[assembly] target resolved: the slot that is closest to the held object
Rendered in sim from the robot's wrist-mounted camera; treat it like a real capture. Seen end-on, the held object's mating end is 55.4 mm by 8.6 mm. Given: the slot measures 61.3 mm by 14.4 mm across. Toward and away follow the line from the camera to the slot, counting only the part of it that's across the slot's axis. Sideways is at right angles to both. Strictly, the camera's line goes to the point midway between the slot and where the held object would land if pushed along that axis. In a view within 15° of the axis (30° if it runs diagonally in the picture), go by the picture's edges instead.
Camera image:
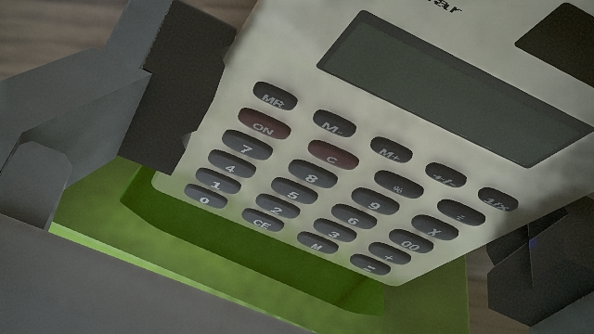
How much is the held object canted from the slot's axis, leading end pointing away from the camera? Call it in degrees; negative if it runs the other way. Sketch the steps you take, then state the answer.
If it were straight, the held object would be seen about 44° from end-on
It's seen about 30° from end-on
Its rear end leans 44 - 30 = 14° nearer to the camera, so its leading end points further from the camera
Answer: +14
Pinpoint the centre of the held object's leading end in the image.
[277, 227]
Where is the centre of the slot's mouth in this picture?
[262, 243]
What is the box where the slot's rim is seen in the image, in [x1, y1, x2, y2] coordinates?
[119, 162, 384, 315]
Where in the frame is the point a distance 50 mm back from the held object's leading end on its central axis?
[414, 118]
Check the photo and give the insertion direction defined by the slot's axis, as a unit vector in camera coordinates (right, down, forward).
[-0.50, 0.55, 0.66]
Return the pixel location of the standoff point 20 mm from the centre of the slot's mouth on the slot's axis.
[312, 192]
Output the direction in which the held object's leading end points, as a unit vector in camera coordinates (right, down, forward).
[-0.41, 0.38, 0.83]
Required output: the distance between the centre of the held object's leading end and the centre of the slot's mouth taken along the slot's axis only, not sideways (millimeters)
6.6 mm
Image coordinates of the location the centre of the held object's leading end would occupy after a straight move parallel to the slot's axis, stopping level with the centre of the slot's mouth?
[262, 243]
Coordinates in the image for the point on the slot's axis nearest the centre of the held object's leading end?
[278, 227]
